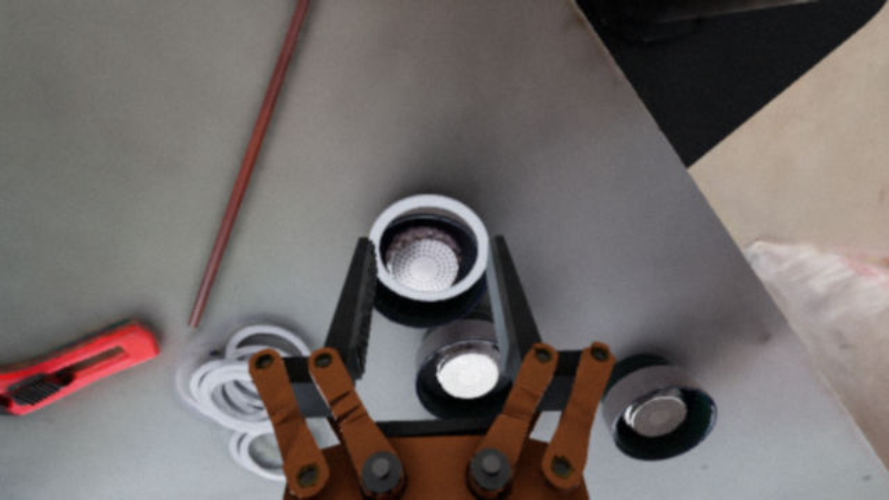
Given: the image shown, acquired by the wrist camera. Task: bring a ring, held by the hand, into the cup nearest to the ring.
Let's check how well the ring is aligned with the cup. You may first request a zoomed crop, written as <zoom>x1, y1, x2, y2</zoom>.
<zoom>320, 60, 590, 330</zoom>
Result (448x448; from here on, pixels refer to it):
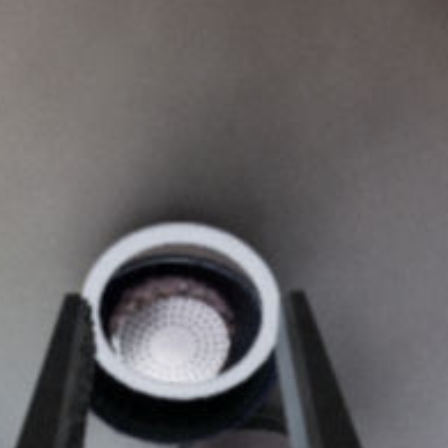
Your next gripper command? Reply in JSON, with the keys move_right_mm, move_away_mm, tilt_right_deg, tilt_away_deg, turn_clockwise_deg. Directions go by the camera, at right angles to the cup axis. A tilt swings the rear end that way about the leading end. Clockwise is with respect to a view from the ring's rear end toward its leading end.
{"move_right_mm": -2.5, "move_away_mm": 16.7, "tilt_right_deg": 1, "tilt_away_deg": -5, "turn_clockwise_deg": 0}
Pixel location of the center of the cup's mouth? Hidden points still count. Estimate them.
(173, 356)
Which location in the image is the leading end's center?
(181, 315)
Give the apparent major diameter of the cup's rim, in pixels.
207 px
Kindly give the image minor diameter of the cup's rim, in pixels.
181 px
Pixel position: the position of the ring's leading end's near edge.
(180, 222)
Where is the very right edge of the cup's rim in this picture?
(276, 355)
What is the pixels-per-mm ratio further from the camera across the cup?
2.8
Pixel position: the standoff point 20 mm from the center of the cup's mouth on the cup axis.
(173, 390)
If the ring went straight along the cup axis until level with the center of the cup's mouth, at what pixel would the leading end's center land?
(181, 308)
